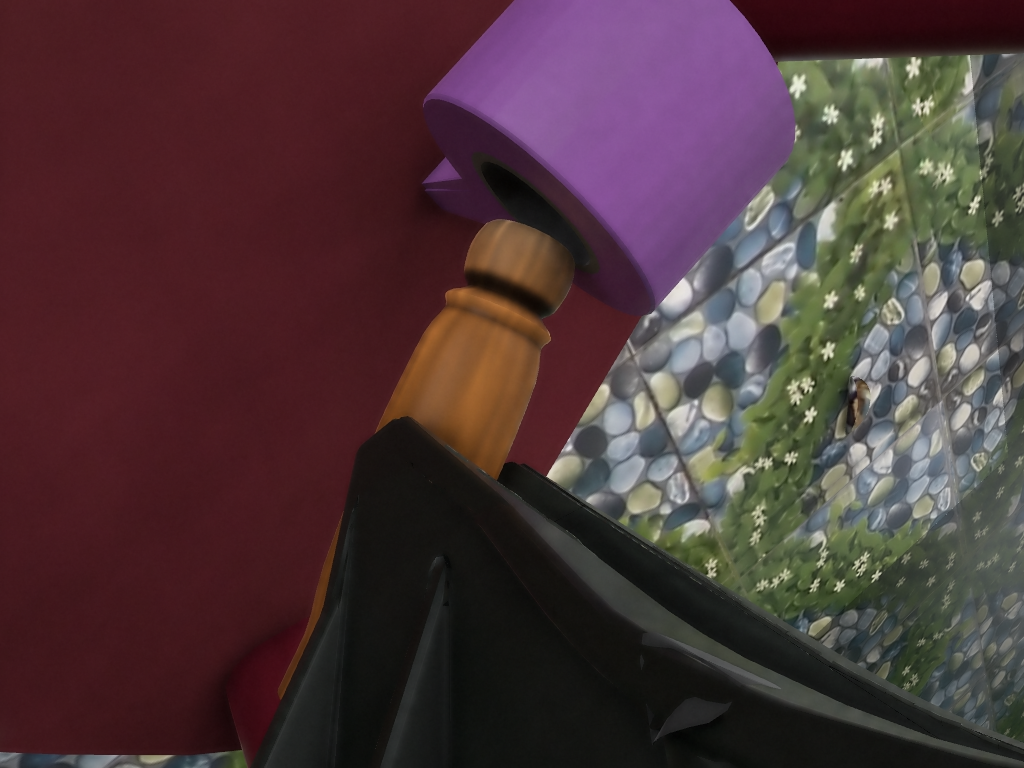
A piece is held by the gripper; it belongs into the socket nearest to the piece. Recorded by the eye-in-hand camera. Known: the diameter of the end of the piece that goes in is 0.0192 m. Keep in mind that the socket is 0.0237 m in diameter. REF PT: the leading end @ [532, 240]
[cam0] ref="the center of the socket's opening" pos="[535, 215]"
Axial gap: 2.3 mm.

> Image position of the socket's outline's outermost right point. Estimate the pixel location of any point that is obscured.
[588, 265]

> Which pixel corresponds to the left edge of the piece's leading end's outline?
[487, 217]

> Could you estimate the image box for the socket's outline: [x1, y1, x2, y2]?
[480, 161, 590, 265]

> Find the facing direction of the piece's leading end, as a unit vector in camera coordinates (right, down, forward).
[0.40, -0.91, 0.11]

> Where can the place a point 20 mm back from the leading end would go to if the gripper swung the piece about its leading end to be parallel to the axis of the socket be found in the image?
[454, 327]

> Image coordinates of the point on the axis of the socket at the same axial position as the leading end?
[525, 225]

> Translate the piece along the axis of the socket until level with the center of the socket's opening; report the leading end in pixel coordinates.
[541, 230]

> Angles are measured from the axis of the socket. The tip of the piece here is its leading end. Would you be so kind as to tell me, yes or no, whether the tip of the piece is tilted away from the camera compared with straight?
Yes

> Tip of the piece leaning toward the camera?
No

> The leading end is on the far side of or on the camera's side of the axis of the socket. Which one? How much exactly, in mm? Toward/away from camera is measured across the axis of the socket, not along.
4.7 mm to the far side

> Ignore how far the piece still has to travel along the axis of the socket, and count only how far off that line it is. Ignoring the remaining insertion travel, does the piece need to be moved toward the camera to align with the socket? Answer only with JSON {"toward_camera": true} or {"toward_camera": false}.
{"toward_camera": true}

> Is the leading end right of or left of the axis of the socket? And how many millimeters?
2.4 mm right

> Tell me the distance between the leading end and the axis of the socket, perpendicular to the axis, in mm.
5.3
